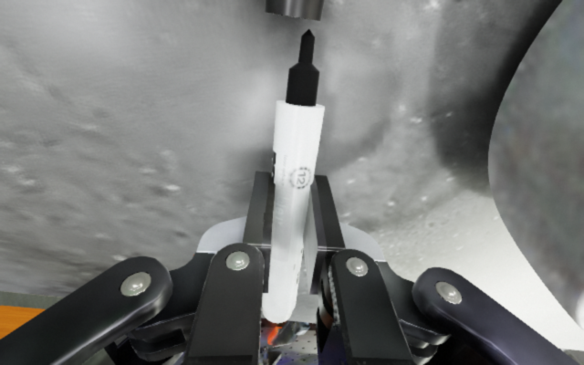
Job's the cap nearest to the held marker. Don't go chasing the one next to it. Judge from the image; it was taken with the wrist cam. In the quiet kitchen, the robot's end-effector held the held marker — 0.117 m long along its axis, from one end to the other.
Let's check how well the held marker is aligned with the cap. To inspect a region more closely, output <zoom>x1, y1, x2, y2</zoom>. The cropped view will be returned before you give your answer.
<zoom>220, 0, 380, 160</zoom>
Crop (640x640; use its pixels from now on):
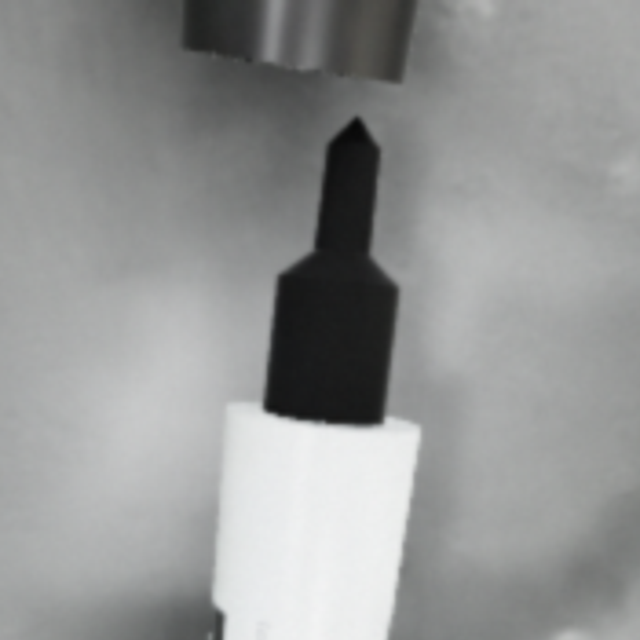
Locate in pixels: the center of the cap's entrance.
(292, 67)
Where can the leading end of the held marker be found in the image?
(357, 115)
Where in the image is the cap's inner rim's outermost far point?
(294, 68)
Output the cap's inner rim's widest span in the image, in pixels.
149
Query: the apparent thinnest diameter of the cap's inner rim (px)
1
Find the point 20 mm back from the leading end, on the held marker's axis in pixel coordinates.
(325, 403)
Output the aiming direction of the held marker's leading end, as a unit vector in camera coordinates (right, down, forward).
[0.10, -0.91, -0.41]
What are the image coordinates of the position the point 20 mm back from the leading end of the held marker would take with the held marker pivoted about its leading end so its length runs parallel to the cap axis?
(317, 395)
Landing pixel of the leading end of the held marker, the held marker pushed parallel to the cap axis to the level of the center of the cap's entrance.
(363, 78)
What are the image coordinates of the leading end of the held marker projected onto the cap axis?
(288, 104)
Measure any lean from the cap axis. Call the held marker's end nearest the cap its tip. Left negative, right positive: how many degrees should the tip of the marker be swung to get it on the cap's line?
2°
